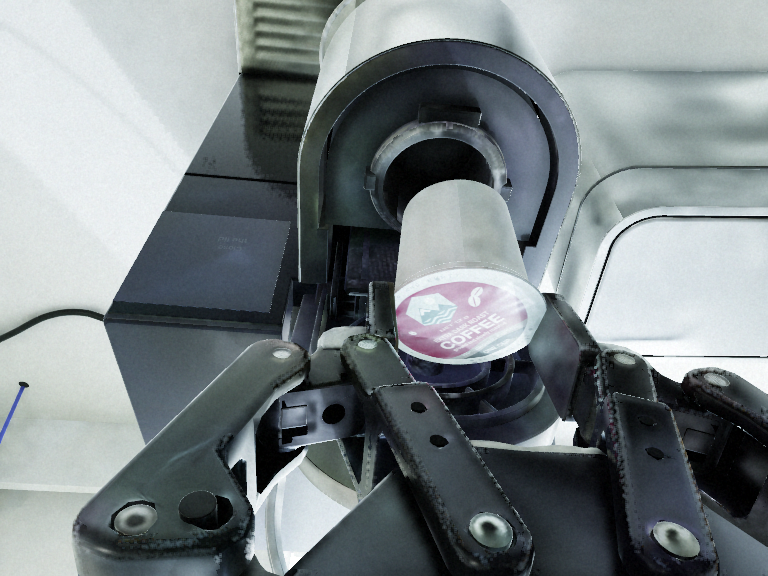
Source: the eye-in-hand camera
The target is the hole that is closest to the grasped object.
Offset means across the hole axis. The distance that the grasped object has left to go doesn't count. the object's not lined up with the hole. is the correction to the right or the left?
to the left
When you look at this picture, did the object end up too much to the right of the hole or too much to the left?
right
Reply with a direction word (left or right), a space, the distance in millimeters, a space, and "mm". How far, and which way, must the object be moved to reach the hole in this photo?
left 5 mm
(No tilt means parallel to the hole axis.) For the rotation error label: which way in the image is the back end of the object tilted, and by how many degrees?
Left, 2°
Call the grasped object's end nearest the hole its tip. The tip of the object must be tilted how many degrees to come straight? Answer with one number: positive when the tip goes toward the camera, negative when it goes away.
-9°
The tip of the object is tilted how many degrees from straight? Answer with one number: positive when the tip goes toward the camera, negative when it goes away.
+9°
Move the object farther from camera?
Yes
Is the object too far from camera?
No
